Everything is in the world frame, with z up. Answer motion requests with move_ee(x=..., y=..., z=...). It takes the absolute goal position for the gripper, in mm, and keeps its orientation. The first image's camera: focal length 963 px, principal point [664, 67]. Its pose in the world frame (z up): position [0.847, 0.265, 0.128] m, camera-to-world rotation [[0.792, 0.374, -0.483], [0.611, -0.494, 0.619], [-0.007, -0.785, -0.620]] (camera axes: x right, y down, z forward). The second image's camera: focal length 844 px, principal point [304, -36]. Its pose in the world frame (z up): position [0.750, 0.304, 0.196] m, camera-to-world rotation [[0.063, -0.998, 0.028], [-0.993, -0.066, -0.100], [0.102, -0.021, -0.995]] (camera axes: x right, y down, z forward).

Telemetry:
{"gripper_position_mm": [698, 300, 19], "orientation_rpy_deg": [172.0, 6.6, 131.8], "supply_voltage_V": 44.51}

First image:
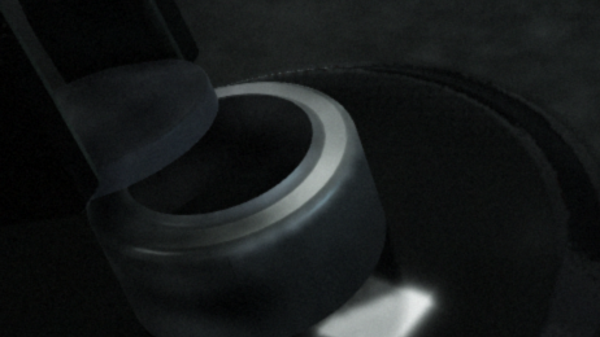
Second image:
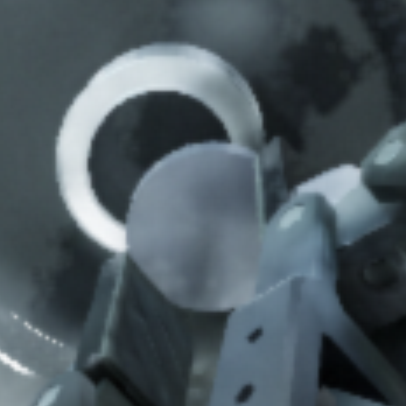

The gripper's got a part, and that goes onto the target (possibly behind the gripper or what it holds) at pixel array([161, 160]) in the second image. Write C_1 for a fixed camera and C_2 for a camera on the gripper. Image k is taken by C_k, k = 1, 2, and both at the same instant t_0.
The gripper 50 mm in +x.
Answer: move_ee(x=748, y=300, z=19)
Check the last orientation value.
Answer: [172.0, 6.6, 131.8]
